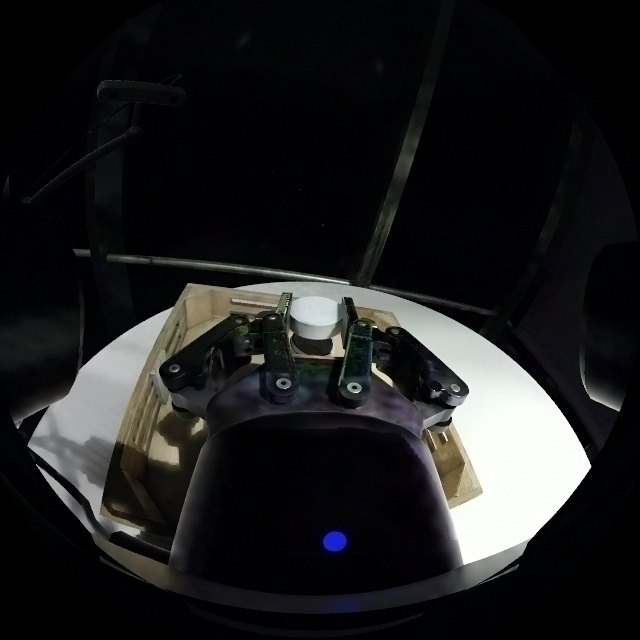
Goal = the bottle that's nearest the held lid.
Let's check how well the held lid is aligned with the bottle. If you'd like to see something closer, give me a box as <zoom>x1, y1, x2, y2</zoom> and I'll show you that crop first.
<zoom>260, 290, 360, 390</zoom>
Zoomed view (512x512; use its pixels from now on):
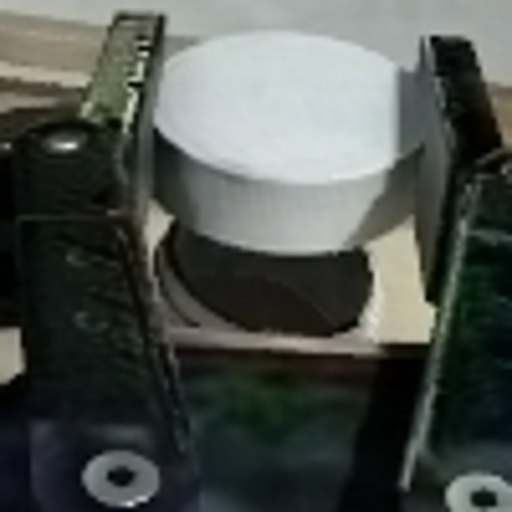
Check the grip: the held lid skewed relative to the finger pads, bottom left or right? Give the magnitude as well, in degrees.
0°
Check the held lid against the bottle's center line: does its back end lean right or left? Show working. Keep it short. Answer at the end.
Bottom at [283, 169]
10 mm back along its center line: [288, 108]
If it were straight, that would be at [301, 112]
The difference has a component of 13.2 px left
At about 7.32 px/mm, that's 13.2 / 7.32 = 1.8 mm
Its back end leans asin(1.8 / 10) = 10° that way, so its bottom points right
Answer: left
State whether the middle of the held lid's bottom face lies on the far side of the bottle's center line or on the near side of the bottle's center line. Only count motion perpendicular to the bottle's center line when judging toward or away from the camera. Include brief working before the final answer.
Bottom at [283, 169], bottle at [275, 258]
Gap along the axis ≈ 19.7 mm
Pushed straight on, it lands at [251, 271]
Its miss has a component of 19.5 px to the near side
Scale that way ≈ 4.22 px/mm
Offset = 19.5 / 4.22 = 4.6 mm
Answer: near side
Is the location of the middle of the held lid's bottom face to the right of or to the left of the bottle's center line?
left
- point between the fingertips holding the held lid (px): [287, 84]
